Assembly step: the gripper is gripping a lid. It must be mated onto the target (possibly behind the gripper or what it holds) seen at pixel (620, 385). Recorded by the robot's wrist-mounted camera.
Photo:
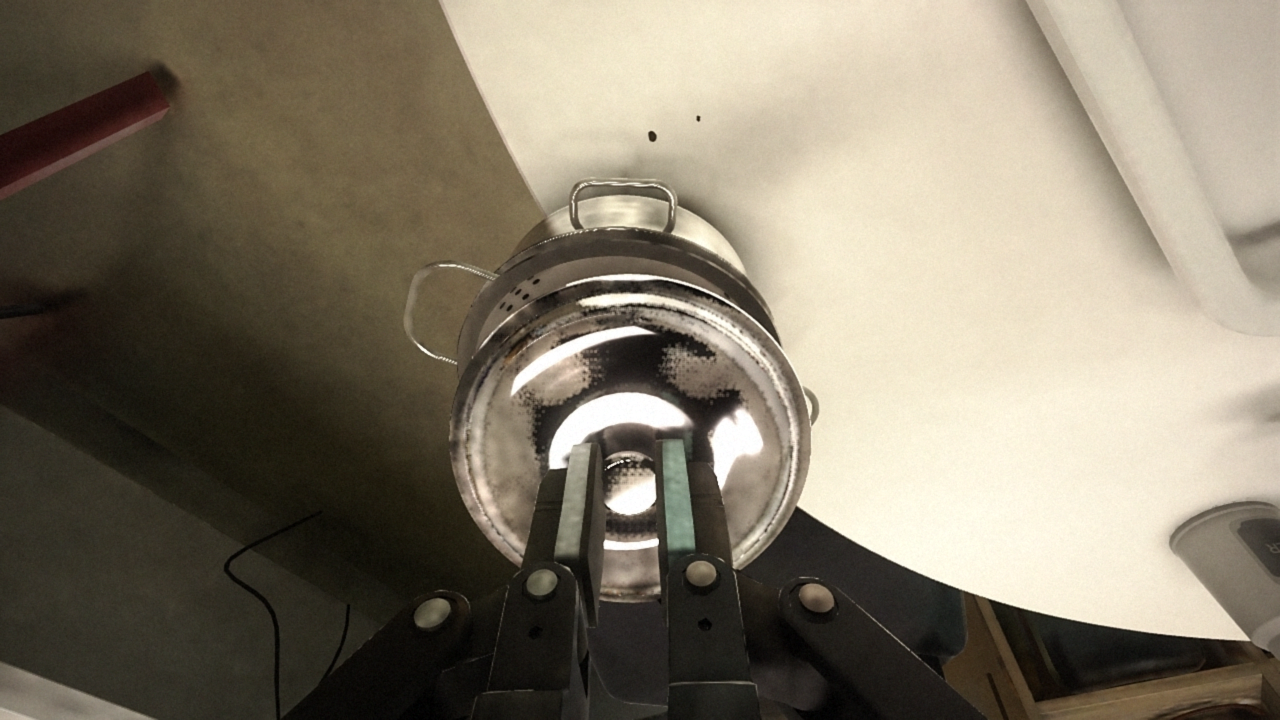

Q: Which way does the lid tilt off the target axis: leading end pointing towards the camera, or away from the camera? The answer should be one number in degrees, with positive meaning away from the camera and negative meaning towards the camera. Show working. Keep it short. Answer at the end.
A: Leading end at (630, 452)
10 mm back along its center line: (629, 470)
If it were straight, that would be at (628, 481)
The difference has a component of 9.0 px towards the camera
At about 2.54 px/mm, that's 9.0 / 2.54 = 3.5 mm
Its back end leans asin(3.5 / 10) = 20° that way, so its leading end points away from the camera
Answer: 20
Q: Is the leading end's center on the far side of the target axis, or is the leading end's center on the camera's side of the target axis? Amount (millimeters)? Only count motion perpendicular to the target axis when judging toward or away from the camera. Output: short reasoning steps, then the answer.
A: Leading end at (630, 452), target at (620, 385)
Gap along the axis ≈ 28.7 mm
Pushed straight on, it lands at (633, 382)
Its miss has a component of 4.5 px towards the camera
Scale that way ≈ 2.43 px/mm
Offset = 4.5 / 2.43 = 1.9 mm
Answer: Camera's side, 1.9 mm
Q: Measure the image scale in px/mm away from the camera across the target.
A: 2.4
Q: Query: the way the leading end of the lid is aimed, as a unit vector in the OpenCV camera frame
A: [0.01, -0.32, 0.95]
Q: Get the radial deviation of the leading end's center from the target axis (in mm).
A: 4.4 mm
